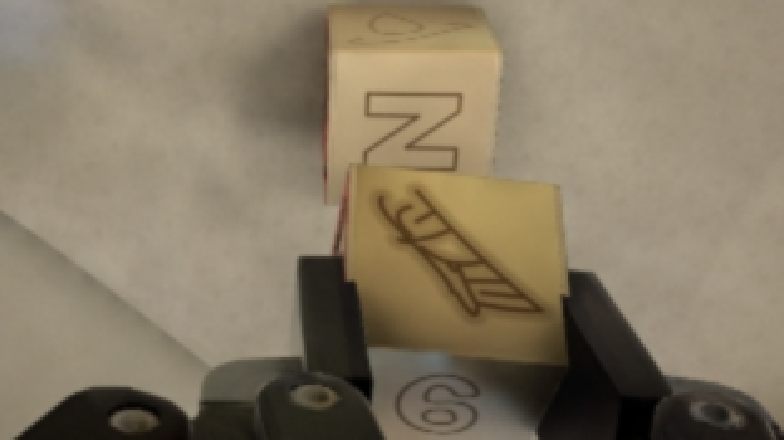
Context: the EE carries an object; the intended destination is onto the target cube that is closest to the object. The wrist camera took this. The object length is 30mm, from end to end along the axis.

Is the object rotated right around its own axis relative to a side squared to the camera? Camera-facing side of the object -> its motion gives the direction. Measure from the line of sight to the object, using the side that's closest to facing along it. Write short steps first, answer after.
Across its leading end, its midline runs from x=337, y=222 to x=533, y=242
Square to the camera, that would run from x=336, y=234 to x=536, y=231
So it's rolled about 11° right
Final answer: yes
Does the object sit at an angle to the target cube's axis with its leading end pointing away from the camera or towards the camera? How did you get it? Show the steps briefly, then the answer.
Leading end at x=435, y=232
20 mm back along its center line: x=437, y=348
If it were straight, that would be at x=450, y=298
The difference has a component of 55.2 px away from the camera
At about 6.29 px/mm, that's 55.2 / 6.29 = 8.8 mm
Its tail end leans asin(8.8 / 20) = 26° that way, so its leading end points towards the camera
Final answer: towards
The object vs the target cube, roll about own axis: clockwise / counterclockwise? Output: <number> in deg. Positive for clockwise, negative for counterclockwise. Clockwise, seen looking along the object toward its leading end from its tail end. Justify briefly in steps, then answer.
Across its leading end, its midline runs from x=337, y=222 to x=533, y=242
Matched to the target cube, that would run from x=336, y=228 to x=535, y=237
So it's rolled about 5° clockwise
Final answer: +5
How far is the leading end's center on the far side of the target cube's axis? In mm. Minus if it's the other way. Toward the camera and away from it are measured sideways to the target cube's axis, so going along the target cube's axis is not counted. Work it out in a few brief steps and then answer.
Leading end at x=435, y=232, target cube at x=411, y=132
Gap along the axis ≈ 35.2 mm
Pushed straight on, it lands at x=415, y=144
Its miss has a component of 12.6 px away from the camera
Scale that way ≈ 5.28 px/mm
Offset = 12.6 / 5.28 = 2.4 mm
Final answer: +2.4
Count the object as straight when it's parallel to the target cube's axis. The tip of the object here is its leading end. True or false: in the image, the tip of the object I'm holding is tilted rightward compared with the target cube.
True
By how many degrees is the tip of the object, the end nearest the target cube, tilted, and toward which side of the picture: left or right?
10° to the right
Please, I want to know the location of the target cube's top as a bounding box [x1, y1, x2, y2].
[324, 48, 504, 210]
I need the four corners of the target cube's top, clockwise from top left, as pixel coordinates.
x=329, y=48, x=504, y=51, x=489, y=210, x=324, y=207
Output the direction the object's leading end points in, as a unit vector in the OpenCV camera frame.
[0.06, -0.80, 0.60]
